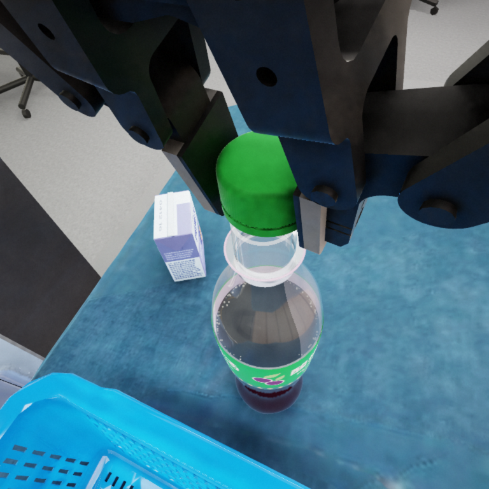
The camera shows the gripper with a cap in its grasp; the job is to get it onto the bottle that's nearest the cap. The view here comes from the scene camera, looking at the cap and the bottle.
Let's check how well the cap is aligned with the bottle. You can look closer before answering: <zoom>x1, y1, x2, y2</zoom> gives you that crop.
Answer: <zoom>200, 120, 370, 290</zoom>
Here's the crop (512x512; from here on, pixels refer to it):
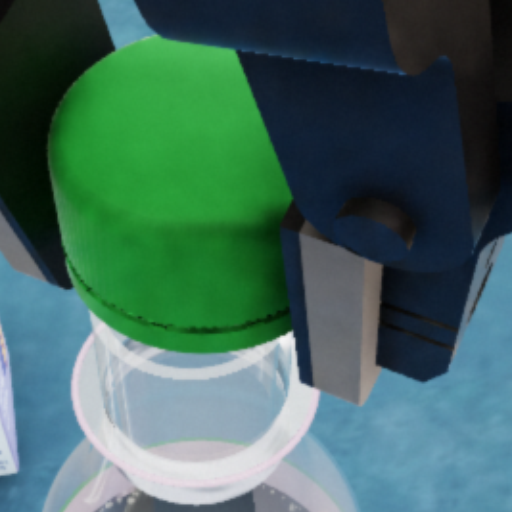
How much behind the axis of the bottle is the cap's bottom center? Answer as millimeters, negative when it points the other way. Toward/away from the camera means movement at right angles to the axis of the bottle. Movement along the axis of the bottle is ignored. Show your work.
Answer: Bottom at [206, 239], bottle at [192, 296]
Gap along the axis ≈ 12.3 mm
Pushed straight on, it lands at [207, 313]
Its miss has a component of 17.6 px toward the viewer
Scale that way ≈ 6.38 px/mm
Offset = 17.6 / 6.38 = 2.8 mm
=> -2.8
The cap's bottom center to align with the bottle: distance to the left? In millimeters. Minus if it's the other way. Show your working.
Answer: Bottom at [206, 239], bottle at [192, 296]
Gap along the axis ≈ 12.3 mm
Pushed straight on, it lands at [207, 313]
Its miss has a component of 14.7 px to the right
Scale that way ≈ 8.41 px/mm
Offset = 14.7 / 8.41 = 1.7 mm
=> 1.7
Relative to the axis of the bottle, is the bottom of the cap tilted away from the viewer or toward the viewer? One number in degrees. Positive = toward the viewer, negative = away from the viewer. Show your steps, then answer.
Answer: If it were straight, the cap would be seen about 45° from end-on
It's seen about 42° from end-on
Its back end leans 45 - 42 = 3° toward the viewer, so its bottom points away from the viewer
=> -3
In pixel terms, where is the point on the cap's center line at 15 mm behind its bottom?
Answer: [202, 132]
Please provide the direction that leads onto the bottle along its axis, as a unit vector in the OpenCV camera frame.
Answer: [0.07, 0.59, 0.80]
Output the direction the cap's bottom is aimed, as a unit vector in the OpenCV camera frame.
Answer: [0.09, 0.56, 0.82]
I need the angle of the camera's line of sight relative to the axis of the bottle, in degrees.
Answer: 41°
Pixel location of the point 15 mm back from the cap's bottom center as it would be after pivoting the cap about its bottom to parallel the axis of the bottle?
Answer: [205, 128]
